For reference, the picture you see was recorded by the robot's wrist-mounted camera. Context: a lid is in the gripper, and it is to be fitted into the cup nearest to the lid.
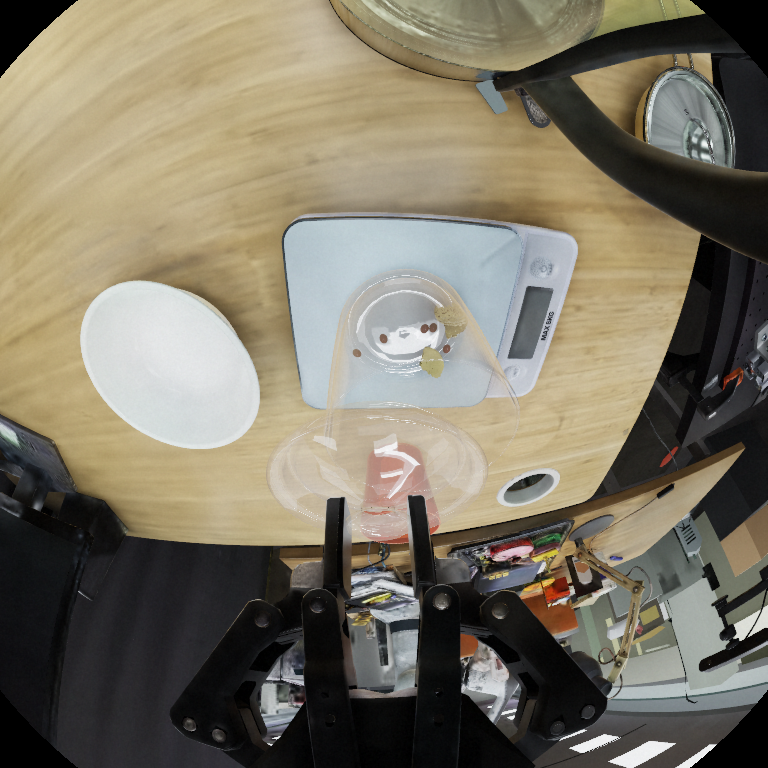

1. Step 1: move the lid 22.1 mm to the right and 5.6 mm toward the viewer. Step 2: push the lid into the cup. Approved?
Yes. It's already straight, so go ahead.
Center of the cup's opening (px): (424, 439)
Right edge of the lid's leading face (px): (466, 456)
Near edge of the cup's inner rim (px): (421, 361)
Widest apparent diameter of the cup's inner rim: 192 px
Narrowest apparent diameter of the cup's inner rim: 126 px
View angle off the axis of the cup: 50.5°
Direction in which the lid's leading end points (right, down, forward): [-0.04, -0.65, 0.76]
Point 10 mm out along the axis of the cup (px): (427, 457)
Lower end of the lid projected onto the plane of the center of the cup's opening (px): (376, 453)
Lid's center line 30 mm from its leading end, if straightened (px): (380, 527)
